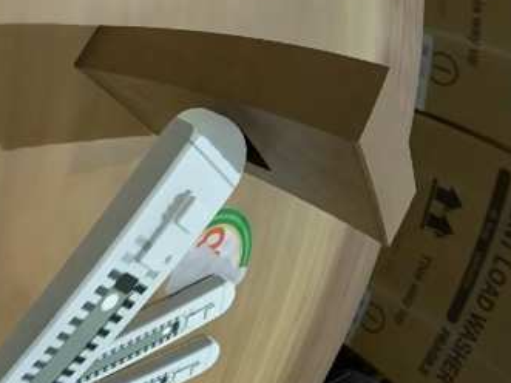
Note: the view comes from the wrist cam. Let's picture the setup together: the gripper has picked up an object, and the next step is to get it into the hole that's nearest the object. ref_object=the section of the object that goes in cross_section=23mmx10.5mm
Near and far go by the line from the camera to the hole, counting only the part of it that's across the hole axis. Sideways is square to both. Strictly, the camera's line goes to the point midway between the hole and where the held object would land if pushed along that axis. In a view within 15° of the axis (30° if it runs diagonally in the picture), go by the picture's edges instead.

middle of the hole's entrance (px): (238, 142)
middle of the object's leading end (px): (227, 121)
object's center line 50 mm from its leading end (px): (102, 286)
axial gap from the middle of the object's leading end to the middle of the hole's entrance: 2.4 mm
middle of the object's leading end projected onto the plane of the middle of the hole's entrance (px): (231, 112)
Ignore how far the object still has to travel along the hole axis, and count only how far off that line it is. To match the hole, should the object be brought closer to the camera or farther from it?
Farther
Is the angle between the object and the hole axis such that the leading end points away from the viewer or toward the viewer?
toward
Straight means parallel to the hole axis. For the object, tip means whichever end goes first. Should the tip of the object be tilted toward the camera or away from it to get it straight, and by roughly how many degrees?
Away from the camera, 4°
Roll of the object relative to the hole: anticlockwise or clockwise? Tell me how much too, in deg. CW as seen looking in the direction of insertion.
anticlockwise, 1 degree
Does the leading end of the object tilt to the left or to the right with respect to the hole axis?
right
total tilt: 6 degrees
